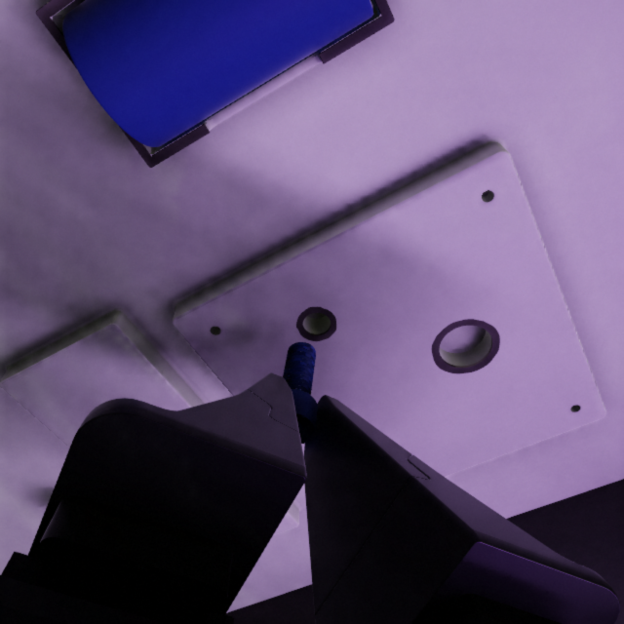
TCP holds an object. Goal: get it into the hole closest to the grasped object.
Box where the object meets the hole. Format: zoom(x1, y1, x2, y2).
zoom(210, 290, 350, 430)
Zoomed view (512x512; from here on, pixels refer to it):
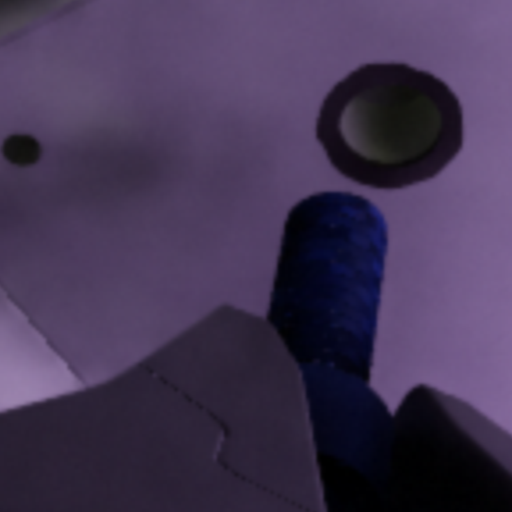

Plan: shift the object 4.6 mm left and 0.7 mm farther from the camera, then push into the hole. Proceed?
Not yet. That move goes the wrong way. Swing the object's back end 6° right and 6° closer to the camera, pivoting on its leading end. Move the object 4.6 mm right and 0.7 mm farther from the camera. Then guide it straight in.
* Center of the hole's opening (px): [390, 127]
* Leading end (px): [336, 229]
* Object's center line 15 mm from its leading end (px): [314, 368]
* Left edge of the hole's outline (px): [339, 128]
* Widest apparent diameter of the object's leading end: 105 px
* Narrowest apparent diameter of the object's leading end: 75 px
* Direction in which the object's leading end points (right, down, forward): [0.10, -0.63, 0.77]
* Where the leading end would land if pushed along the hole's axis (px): [336, 121]
